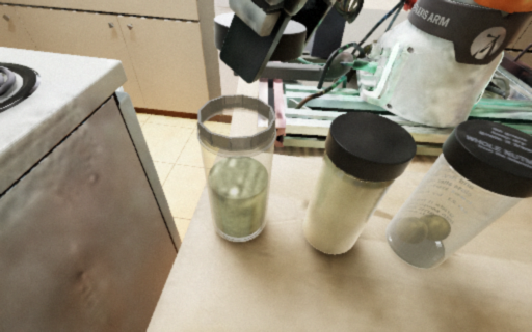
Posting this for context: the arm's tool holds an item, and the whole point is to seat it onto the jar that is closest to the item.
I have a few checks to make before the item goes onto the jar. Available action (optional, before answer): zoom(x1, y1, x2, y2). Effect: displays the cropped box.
zoom(150, 0, 350, 200)
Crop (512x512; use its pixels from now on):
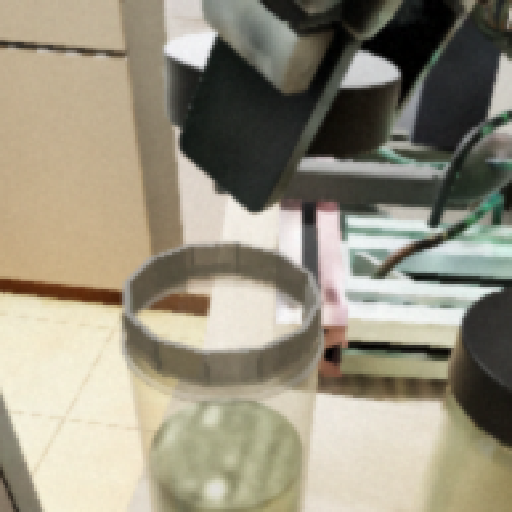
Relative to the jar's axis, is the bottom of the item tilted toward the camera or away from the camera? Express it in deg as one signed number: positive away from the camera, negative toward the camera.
-5
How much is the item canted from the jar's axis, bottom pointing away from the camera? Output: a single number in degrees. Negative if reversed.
-5
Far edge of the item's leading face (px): x=276, y=91
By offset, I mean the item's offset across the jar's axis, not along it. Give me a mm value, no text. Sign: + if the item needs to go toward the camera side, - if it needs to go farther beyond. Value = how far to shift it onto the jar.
28
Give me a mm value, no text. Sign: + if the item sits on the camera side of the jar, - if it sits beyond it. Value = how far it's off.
-28
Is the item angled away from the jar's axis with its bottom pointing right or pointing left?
Left
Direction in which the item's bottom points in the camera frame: [-0.10, 0.76, 0.64]
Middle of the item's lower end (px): x=279, y=120
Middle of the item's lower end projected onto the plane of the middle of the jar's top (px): x=275, y=230
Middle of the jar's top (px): x=223, y=291
